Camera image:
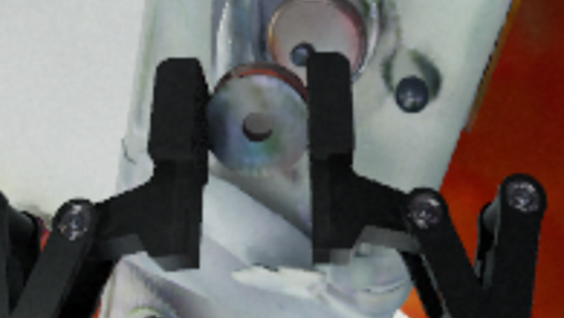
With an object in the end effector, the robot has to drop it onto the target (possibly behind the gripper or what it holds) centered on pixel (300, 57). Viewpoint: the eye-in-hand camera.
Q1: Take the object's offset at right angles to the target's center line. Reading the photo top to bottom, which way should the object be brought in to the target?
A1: Toward the top
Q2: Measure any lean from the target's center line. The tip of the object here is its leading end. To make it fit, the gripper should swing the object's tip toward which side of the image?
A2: Right
